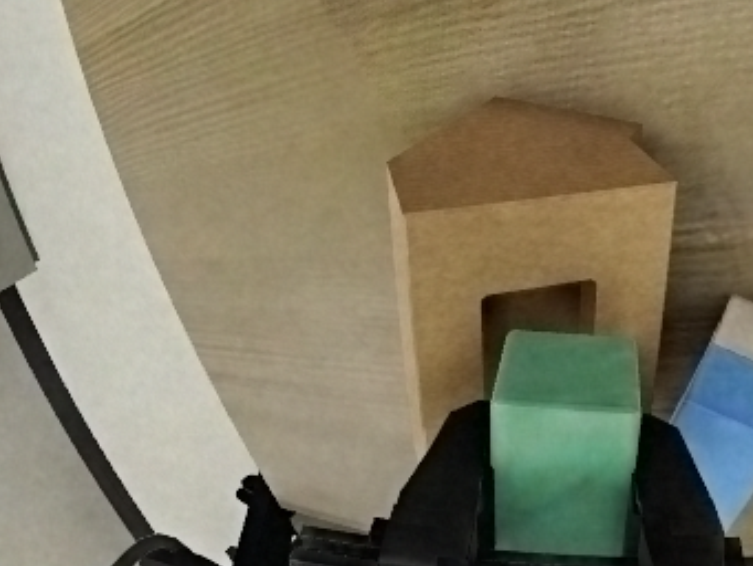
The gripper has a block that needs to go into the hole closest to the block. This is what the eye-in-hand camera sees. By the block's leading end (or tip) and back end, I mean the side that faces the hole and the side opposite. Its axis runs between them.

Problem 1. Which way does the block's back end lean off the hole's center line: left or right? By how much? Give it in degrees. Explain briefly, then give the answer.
Leading end at [566, 433]
20 mm back along its center line: [562, 487]
If it were straight, that would be at [596, 490]
The difference has a component of 28.6 px left
At about 4.48 px/mm, that's 28.6 / 4.48 = 6.4 mm
Its back end leans asin(6.4 / 20) = 19° that way, so its leading end points right
So: Left, 19°

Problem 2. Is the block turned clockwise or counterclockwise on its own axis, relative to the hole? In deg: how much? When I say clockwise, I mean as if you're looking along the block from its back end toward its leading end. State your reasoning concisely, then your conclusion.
Across its leading end, its midline runs from [505, 429] to [627, 437]
Matched to the hole, that would run from [505, 430] to [627, 435]
So it's rolled about 2° clockwise
So: Clockwise, 2°

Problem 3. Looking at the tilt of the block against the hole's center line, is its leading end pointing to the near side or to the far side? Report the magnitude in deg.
Far side, 14°

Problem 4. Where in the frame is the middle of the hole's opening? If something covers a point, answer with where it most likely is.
[539, 380]

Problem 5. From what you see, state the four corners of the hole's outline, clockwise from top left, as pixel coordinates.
[479, 296], [598, 277], [587, 447], [487, 468]

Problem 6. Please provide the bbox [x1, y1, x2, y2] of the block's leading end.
[506, 326, 637, 521]

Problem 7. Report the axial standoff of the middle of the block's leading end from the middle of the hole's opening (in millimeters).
21.6 mm

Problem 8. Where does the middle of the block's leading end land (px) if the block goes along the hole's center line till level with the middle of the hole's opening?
[539, 380]
